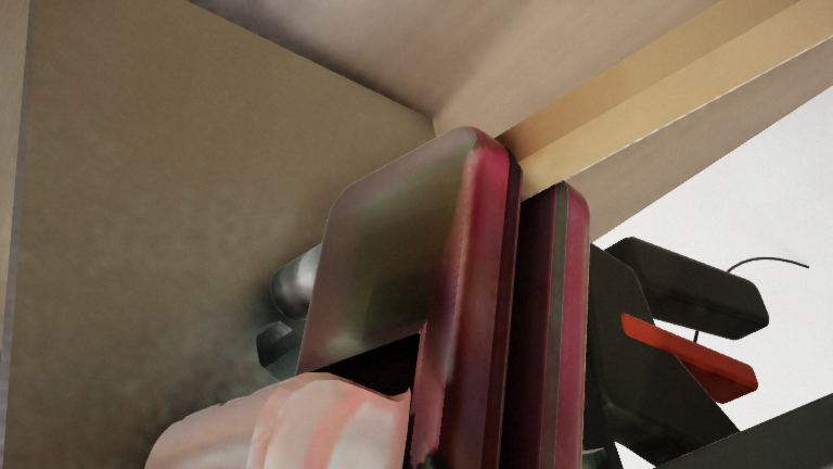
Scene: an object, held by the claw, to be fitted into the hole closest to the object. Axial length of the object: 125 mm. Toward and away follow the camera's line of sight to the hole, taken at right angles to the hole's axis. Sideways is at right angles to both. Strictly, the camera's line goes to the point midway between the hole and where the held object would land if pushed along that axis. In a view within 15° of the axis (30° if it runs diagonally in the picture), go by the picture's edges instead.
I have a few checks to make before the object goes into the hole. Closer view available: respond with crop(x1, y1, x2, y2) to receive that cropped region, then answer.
crop(180, 170, 420, 410)
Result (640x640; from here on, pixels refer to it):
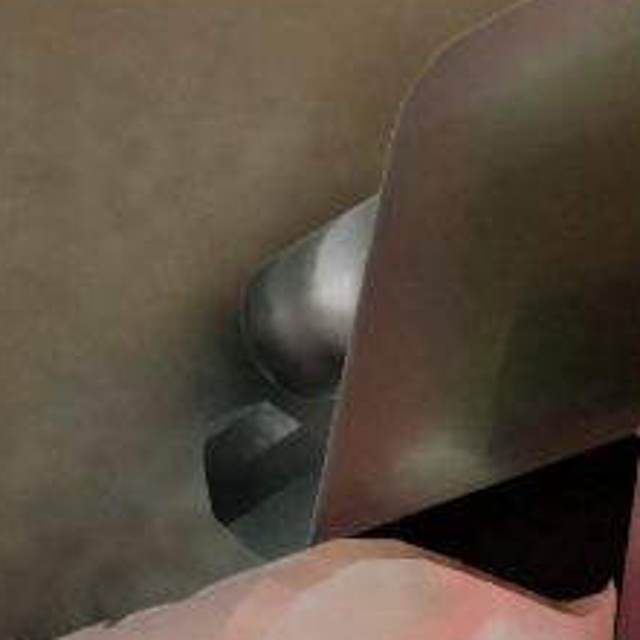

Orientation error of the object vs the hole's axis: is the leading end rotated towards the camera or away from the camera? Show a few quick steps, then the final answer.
If it were straight, the object would be seen about 47° from end-on
It's seen about 43° from end-on
Its tail end leans 47 - 43 = 4° towards the camera, so its leading end points away from the camera
Final answer: away

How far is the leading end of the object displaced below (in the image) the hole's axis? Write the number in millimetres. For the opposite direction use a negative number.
-5.0

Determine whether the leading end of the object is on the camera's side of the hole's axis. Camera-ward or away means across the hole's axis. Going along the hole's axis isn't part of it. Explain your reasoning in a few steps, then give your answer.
Leading end at [295, 333], hole at [275, 484]
Gap along the axis ≈ 1.3 mm
Pushed straight in, it lands at [278, 345]
Its miss has a component of 80.0 px away from the camera
Scale that way ≈ 16.17 px/mm
Offset = 80.0 / 16.17 = 4.9 mm
Final answer: no

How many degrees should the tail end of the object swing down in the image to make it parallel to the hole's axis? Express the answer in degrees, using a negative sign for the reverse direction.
-4

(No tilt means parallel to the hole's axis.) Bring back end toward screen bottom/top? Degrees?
Toward screen top, 4°
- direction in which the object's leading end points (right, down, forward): [-0.68, 0.38, 0.63]
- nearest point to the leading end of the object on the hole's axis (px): [293, 473]
